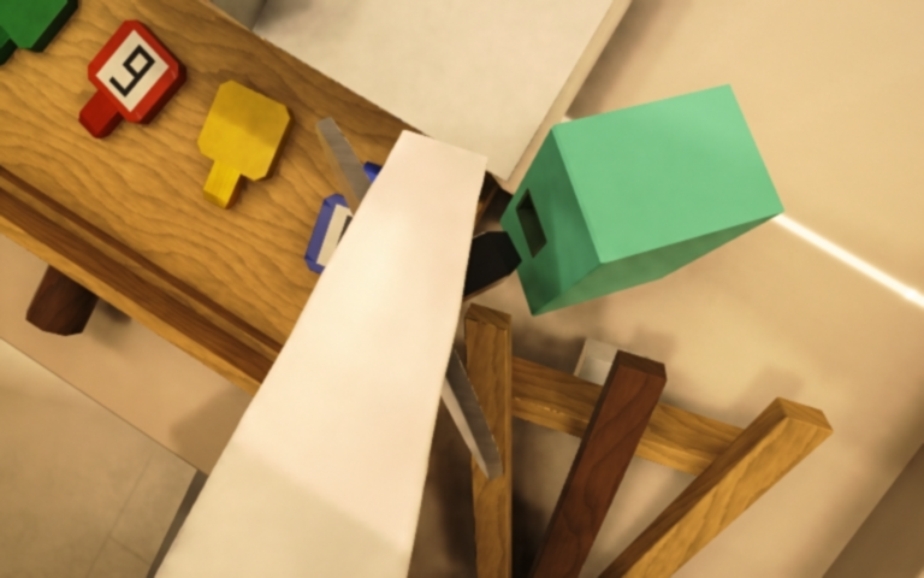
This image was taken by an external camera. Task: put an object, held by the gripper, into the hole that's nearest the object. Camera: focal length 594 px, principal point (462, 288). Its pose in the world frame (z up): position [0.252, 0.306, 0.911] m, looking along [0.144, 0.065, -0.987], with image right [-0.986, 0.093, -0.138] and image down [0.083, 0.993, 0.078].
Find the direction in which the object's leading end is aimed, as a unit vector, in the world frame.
[-0.89, -0.34, -0.29]

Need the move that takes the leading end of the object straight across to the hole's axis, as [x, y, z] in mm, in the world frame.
[2.0, -3.9, -3.7]

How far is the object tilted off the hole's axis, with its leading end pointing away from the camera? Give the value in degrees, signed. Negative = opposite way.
-2.1

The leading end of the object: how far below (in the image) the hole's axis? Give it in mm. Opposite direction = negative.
4.2

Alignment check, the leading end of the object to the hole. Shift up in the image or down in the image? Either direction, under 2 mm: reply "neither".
Up

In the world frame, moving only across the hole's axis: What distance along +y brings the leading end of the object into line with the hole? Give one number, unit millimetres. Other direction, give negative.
-3.9

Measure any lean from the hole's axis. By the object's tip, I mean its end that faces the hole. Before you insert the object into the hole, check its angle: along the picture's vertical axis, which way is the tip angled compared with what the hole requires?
Up

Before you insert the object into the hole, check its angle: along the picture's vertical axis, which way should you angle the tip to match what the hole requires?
Down

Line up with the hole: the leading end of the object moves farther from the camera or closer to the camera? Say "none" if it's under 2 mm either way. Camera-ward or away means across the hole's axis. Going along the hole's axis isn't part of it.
Farther

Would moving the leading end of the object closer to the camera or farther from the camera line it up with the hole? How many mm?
Farther, 4.0 mm
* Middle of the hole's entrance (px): (530, 224)
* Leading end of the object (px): (512, 249)
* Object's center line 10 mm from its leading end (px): (469, 270)
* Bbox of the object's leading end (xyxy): [500, 227, 524, 270]
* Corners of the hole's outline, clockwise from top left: (528, 192), (544, 239), (532, 253), (517, 210)
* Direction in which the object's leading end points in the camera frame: [0.89, -0.44, 0.14]
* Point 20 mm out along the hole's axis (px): (443, 247)
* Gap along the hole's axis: 6.6 mm
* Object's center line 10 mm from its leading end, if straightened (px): (467, 261)
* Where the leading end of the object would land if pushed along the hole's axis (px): (541, 241)
